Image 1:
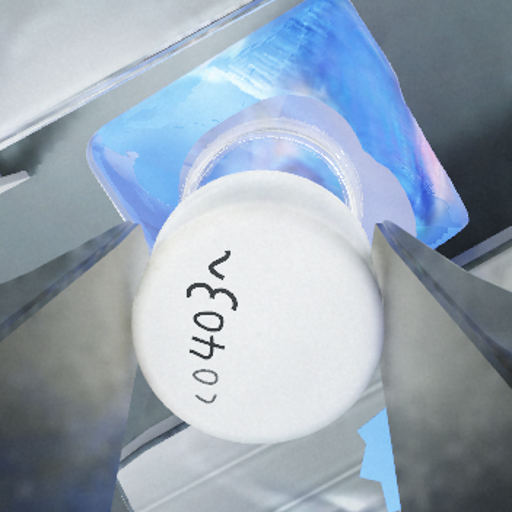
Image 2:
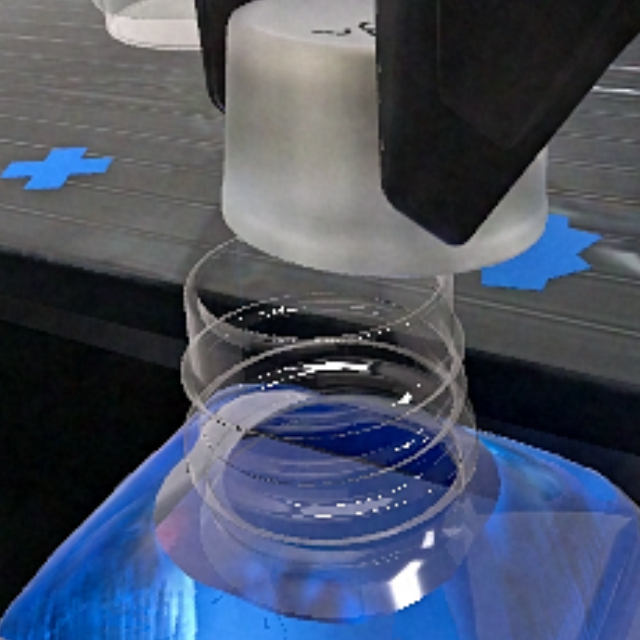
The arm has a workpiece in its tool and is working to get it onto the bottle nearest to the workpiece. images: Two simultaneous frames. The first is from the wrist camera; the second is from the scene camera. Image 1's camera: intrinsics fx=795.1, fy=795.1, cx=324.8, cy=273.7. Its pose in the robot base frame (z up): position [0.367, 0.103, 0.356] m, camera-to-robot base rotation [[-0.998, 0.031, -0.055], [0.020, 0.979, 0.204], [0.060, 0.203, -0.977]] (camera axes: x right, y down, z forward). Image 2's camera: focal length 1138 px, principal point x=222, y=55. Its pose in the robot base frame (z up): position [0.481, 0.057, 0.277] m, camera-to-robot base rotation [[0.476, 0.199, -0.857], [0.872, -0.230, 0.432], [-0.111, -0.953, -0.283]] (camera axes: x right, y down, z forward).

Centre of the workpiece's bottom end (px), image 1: x=263, y=280
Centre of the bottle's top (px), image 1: x=267, y=222
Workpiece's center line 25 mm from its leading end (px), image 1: x=259, y=332
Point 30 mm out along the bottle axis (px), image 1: x=265, y=249
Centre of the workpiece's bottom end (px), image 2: x=381, y=209
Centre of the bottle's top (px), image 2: x=316, y=272
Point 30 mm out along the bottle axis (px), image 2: x=293, y=45
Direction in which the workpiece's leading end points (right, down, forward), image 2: [0.01, 0.97, 0.25]
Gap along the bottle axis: 6 mm
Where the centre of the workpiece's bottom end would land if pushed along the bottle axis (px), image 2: x=384, y=251
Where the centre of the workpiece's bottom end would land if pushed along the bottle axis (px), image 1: x=264, y=274

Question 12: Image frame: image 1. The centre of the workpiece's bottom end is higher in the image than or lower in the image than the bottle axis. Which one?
Lower

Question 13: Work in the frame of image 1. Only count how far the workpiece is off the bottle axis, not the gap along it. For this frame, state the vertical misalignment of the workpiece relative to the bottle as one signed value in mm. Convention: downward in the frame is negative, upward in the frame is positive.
-10 mm

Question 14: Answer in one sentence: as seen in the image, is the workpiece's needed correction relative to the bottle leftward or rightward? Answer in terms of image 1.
Its needed correction is rightward.

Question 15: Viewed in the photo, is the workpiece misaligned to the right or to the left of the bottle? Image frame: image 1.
Left

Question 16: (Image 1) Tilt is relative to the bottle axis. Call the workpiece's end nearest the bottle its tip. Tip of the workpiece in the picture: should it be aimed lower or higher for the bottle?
lower

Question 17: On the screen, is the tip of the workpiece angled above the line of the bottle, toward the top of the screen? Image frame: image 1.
Yes
